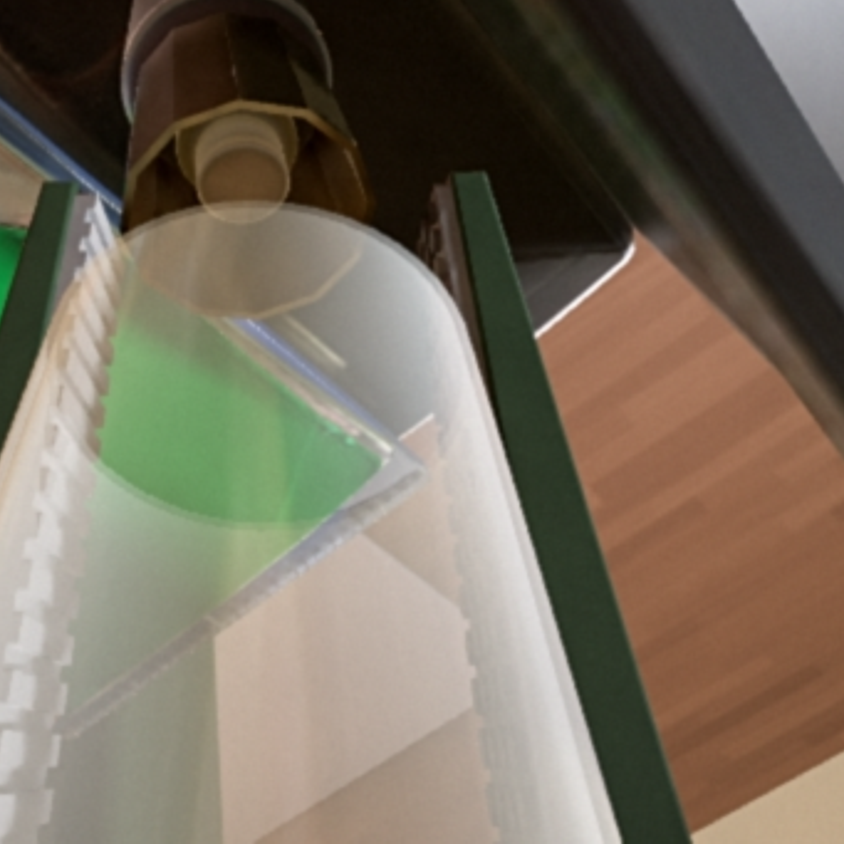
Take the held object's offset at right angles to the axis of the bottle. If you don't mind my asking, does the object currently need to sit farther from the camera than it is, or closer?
farther

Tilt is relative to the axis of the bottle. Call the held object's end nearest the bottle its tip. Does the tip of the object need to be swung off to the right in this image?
No.

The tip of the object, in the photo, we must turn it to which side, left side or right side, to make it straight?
left

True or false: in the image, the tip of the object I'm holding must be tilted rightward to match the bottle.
False

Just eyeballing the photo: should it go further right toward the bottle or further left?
It should go further right.

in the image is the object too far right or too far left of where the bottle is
too far left
